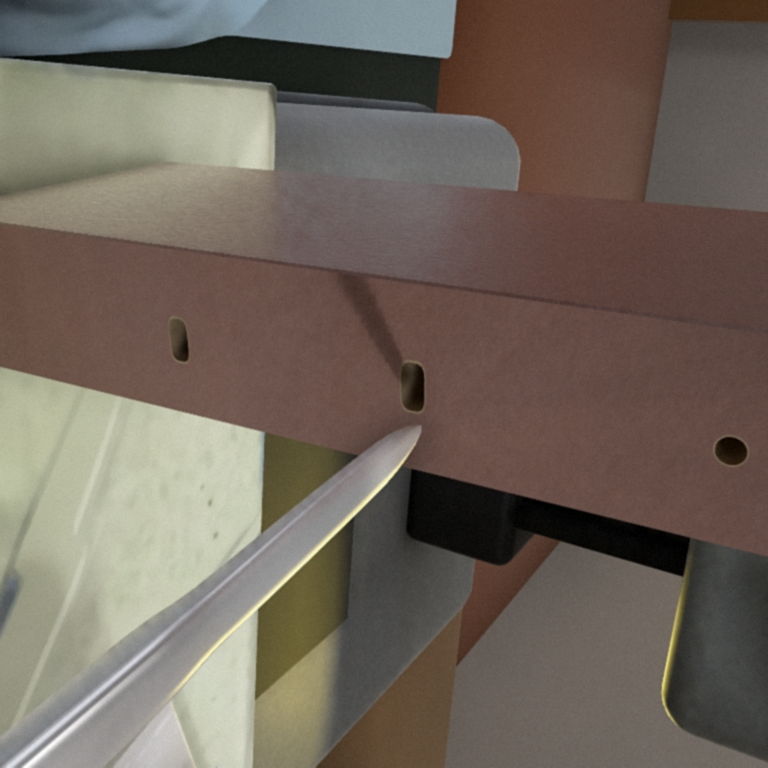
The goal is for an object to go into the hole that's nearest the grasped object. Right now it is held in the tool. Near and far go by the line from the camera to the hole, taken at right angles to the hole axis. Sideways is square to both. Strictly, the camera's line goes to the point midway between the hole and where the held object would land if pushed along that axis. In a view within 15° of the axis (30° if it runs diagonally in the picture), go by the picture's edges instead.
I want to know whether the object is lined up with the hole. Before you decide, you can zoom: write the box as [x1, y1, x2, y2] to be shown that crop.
[270, 300, 490, 520]
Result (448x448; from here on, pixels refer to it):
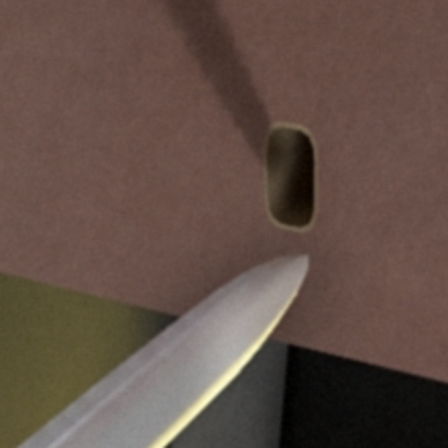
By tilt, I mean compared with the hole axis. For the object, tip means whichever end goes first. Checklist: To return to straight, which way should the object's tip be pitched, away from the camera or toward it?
The tip should be pitched 7° toward the camera.
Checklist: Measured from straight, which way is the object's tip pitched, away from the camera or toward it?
The tip is pitched 7° away from the camera.
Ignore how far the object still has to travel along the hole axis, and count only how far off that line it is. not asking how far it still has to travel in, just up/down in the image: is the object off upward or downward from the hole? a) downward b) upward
a
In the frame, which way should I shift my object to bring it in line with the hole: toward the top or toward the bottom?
top
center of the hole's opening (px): (290, 177)
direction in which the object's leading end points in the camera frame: [0.40, -0.28, 0.87]
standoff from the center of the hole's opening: 2.5 mm
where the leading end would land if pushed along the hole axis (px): (324, 246)
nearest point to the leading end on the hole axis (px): (271, 191)
